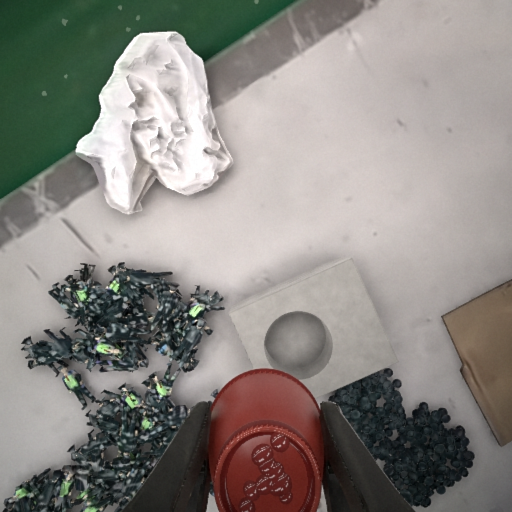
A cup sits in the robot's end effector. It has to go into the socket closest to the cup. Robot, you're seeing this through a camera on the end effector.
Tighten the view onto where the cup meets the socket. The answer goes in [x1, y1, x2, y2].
[120, 222, 410, 512]
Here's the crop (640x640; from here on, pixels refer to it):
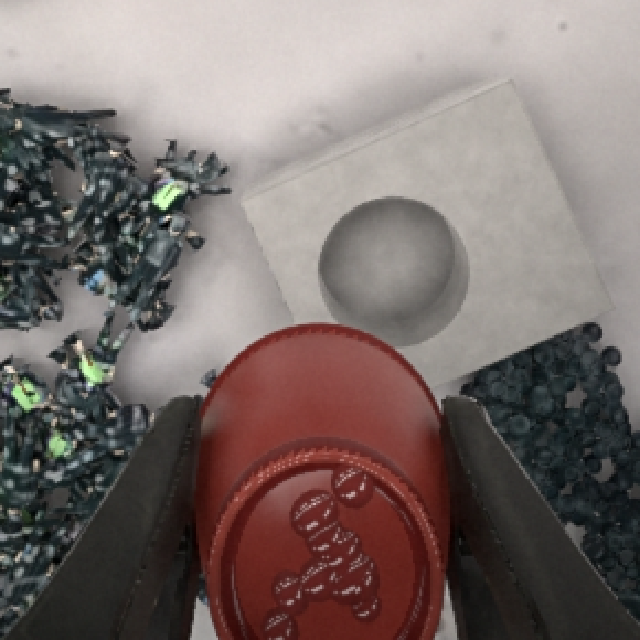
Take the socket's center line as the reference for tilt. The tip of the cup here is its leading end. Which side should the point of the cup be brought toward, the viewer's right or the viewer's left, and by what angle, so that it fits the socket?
The viewer's right, 2.3°
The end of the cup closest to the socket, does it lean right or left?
It leans left.
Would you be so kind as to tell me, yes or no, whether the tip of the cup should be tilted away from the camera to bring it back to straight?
No
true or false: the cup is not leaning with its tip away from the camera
false
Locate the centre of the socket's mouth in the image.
(393, 272)
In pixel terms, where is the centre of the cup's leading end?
(320, 457)
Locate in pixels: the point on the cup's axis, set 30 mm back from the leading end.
(324, 569)
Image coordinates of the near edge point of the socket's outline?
(377, 198)
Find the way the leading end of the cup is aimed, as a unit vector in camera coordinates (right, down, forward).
[0.01, 0.18, 0.98]
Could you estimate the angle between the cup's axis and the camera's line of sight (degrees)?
19.9°
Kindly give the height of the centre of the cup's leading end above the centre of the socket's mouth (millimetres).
86.7 mm
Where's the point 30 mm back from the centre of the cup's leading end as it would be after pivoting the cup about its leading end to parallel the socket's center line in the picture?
(324, 624)
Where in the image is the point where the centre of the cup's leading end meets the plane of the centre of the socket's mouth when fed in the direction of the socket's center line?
(315, 278)
